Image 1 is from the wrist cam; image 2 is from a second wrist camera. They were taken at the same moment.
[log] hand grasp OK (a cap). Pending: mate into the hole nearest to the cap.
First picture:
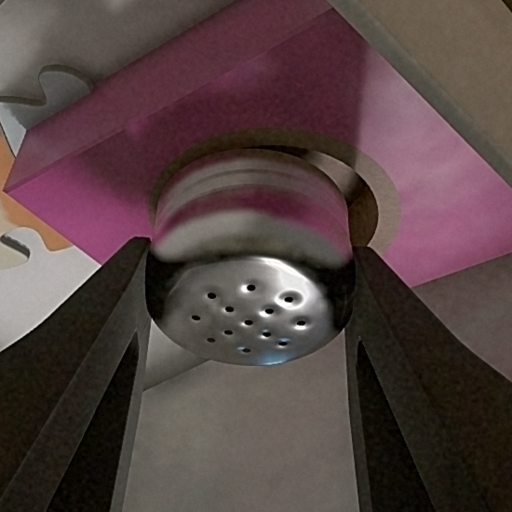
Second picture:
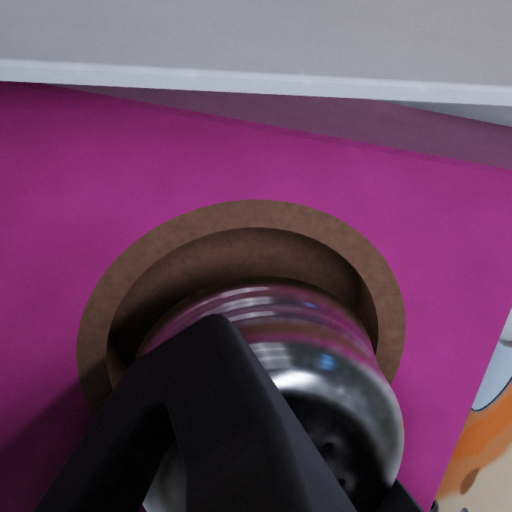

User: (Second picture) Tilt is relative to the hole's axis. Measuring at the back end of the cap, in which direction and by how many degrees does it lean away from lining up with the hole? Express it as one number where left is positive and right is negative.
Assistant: +2°

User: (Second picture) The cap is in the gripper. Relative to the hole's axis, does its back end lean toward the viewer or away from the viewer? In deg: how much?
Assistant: 1° away

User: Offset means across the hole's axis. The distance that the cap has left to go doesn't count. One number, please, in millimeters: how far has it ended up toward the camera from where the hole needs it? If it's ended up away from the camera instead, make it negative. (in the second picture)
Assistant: -4.3 mm

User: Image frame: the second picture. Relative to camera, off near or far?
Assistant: Far
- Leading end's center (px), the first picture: (252, 218)
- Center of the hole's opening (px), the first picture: (273, 220)
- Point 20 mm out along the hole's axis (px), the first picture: (273, 318)
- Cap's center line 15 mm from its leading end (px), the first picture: (249, 289)
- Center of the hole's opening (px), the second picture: (245, 349)
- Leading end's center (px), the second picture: (254, 380)
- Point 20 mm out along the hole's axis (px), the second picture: (270, 440)
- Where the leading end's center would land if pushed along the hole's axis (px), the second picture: (253, 374)
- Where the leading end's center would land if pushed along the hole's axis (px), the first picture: (252, 212)

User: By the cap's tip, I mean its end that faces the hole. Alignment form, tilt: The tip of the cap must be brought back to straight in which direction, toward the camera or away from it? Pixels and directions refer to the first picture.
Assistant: The tip must be brought back 2° toward the camera.

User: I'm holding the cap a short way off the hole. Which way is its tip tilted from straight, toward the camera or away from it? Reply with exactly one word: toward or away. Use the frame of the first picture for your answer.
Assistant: away
